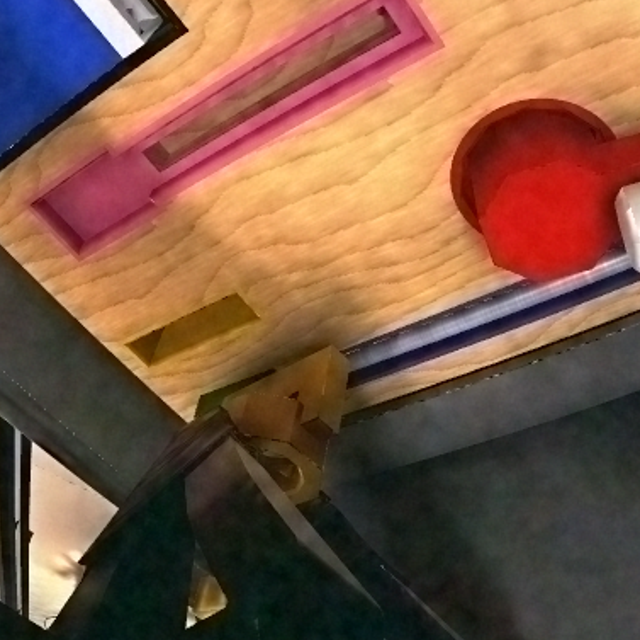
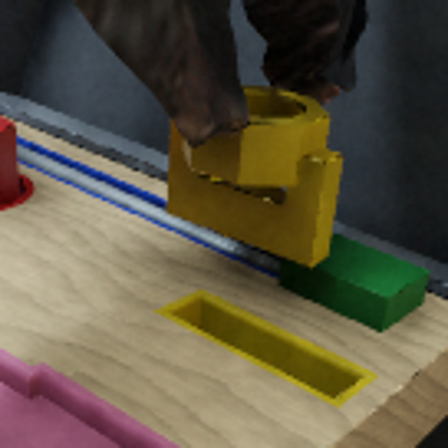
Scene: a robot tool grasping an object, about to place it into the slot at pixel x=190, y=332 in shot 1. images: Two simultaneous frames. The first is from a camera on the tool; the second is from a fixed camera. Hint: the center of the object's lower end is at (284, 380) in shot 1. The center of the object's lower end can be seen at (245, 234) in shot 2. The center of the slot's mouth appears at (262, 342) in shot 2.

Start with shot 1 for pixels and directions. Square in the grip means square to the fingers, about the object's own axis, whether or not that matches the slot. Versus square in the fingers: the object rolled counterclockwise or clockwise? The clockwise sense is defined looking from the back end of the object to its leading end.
Counterclockwise

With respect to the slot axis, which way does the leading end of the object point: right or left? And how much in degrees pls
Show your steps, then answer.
Leading end at (284, 380)
20 mm back along its center line: (268, 445)
If it were straight, that would be at (269, 446)
The difference has a component of 1.6 px left
At about 4.45 px/mm, that's 1.6 / 4.45 = 0.4 mm
Its back end leans asin(0.4 / 20) = 1° that way, so its leading end points right
So: Right, 1°

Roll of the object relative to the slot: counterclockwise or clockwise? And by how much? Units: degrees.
Counterclockwise, 6°
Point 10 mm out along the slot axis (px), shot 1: (179, 361)
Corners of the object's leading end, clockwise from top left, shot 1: (223, 397), (332, 343), (351, 362), (242, 412)
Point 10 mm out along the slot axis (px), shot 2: (268, 294)
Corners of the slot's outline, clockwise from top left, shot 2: (167, 311), (202, 295), (364, 375), (334, 397)
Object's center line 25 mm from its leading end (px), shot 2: (256, 118)
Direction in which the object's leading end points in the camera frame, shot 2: [-0.14, 0.88, 0.44]
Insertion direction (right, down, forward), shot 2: [-0.15, 0.89, 0.43]
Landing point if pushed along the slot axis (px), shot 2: (240, 276)
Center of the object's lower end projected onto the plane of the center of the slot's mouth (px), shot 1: (290, 351)
